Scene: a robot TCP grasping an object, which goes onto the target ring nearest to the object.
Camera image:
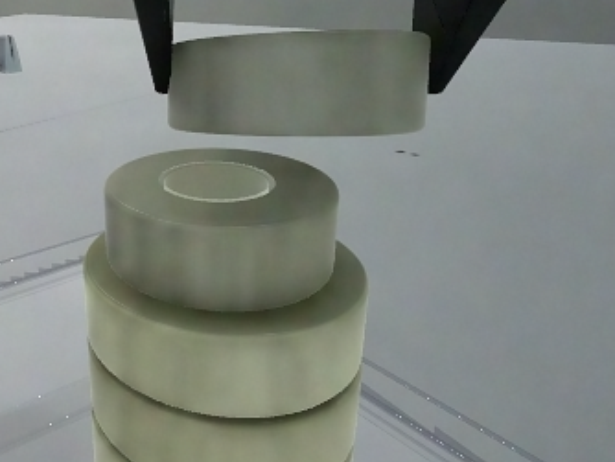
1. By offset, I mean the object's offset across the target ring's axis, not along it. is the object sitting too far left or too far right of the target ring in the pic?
too far right
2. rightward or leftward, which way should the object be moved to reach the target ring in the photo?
leftward
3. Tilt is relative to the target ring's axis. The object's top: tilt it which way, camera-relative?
Toward the camera.
